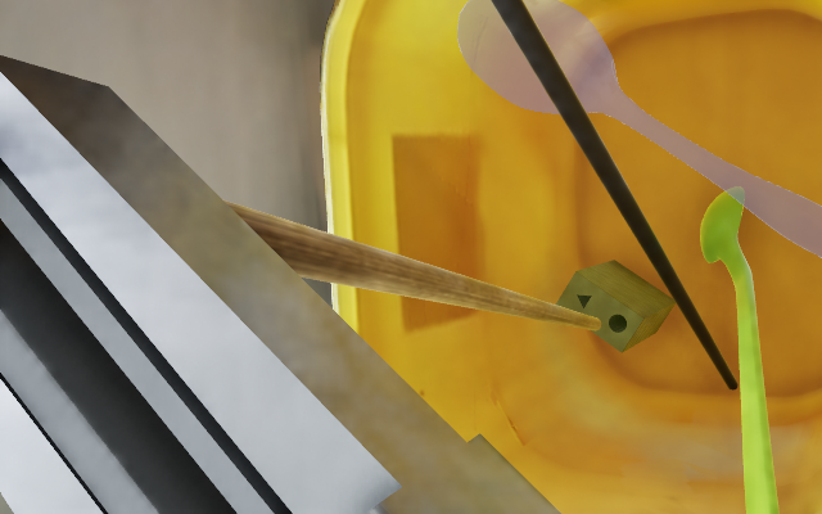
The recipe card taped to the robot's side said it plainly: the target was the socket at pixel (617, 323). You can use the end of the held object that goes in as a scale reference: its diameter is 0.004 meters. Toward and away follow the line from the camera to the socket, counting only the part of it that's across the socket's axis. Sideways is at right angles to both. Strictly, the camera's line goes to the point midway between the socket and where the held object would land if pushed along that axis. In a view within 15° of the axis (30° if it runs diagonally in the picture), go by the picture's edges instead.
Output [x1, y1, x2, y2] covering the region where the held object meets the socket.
[550, 240, 680, 370]
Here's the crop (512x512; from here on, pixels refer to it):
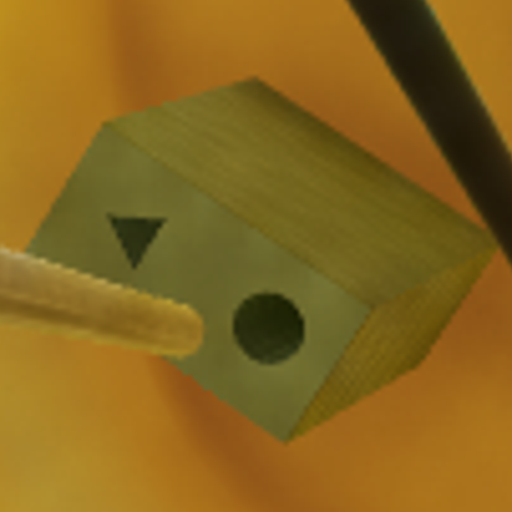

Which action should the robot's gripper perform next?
Swing the held object's rear end 9° down in the image and 9° away from the camera, pivoting on its leading end. Shift the held object 2.3 mm down in the image and 5.9 mm away from the camera. Then push it straight in.
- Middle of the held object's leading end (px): [184, 332]
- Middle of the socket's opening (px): [268, 328]
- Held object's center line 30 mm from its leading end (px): [63, 302]
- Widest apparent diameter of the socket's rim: 75 px
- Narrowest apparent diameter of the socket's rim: 69 px
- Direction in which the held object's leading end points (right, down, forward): [0.42, 0.13, 0.90]
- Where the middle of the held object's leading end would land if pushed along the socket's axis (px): [321, 268]
